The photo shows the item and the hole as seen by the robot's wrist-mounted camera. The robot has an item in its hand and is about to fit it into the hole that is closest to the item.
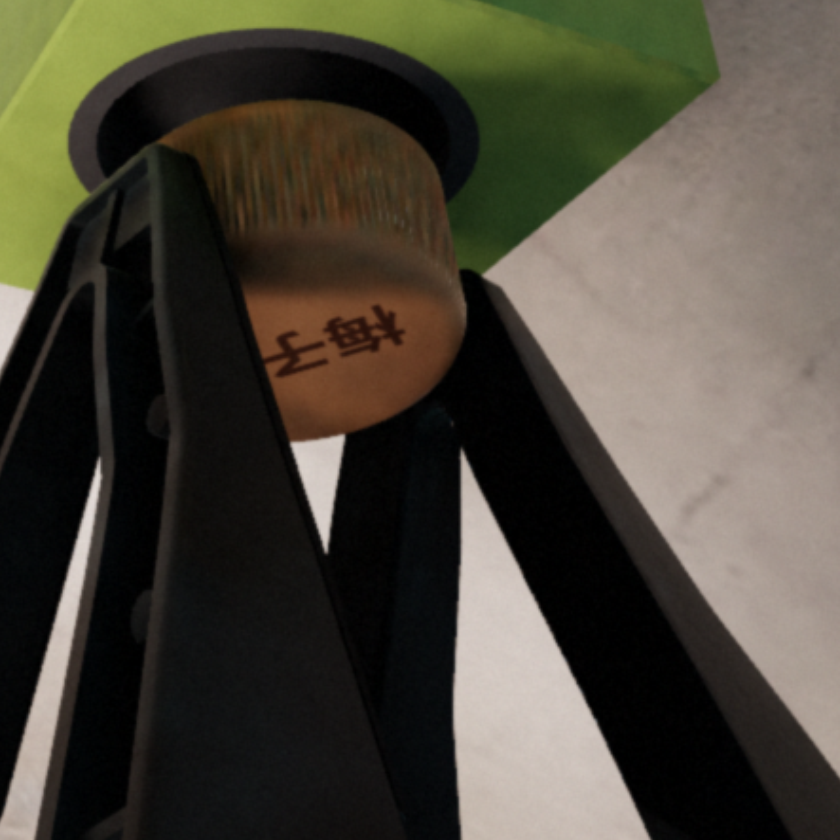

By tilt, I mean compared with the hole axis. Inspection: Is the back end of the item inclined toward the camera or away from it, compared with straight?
The back end is inclined 8° toward the camera.
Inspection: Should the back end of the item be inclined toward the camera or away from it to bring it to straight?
The back end should be inclined 8° away from the camera.
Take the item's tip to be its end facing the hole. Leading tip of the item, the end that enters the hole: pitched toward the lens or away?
Away
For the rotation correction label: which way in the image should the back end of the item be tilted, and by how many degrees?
Left, 4°
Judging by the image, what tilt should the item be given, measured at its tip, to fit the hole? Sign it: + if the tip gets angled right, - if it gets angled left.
4°
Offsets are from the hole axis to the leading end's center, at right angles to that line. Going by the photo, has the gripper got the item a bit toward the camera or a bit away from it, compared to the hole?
A bit away from the camera, 1 mm.
